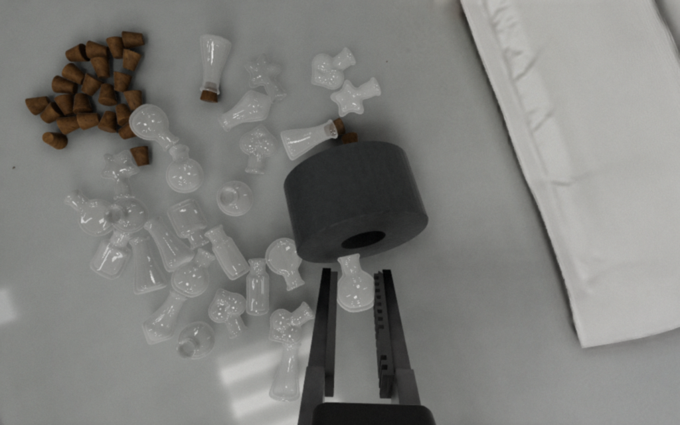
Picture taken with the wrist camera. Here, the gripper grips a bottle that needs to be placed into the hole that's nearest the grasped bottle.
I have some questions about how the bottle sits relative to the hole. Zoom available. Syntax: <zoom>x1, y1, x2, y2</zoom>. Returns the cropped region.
<zoom>270, 200, 390, 320</zoom>
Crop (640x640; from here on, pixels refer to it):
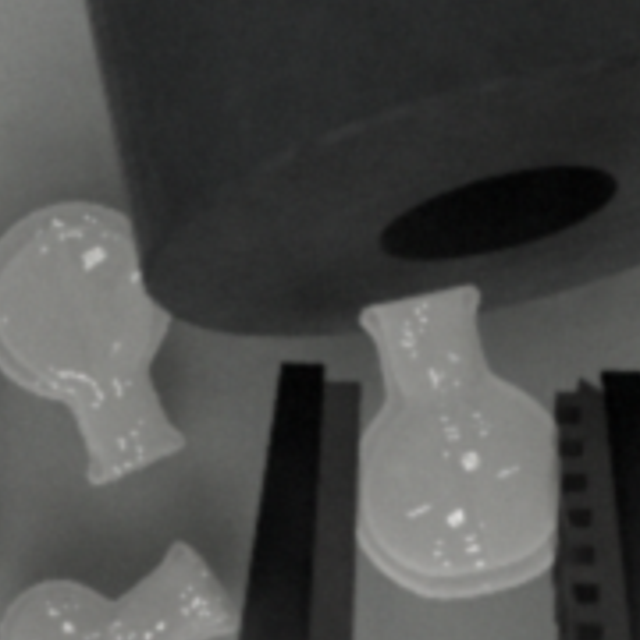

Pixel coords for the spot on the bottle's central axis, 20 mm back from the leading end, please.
[473, 538]

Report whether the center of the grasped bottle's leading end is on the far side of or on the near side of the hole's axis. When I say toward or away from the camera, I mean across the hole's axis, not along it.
far side

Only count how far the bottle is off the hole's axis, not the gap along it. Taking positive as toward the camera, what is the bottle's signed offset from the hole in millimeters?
-1.8 mm

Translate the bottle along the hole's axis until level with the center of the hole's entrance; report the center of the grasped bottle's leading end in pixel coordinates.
[404, 246]

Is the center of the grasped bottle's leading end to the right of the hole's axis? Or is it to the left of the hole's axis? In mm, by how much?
left, 8.1 mm

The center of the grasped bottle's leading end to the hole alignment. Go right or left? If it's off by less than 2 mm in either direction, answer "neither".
right

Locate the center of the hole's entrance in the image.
[499, 215]

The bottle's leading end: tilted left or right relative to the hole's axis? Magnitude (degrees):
right, 1°

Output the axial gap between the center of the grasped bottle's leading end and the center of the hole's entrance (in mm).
4.4 mm

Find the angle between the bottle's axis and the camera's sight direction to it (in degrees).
89°

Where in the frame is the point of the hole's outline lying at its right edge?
[620, 183]

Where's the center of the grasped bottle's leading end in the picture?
[416, 296]

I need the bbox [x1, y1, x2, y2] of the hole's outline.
[378, 165, 617, 260]

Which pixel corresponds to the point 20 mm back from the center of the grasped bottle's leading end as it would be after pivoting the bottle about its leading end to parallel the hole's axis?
[477, 535]

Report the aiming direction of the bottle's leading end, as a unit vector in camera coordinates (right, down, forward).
[-0.23, -0.97, 0.12]

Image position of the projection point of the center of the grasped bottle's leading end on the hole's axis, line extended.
[512, 265]

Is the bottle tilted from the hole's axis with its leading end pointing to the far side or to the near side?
near side

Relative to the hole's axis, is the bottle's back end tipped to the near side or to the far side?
far side
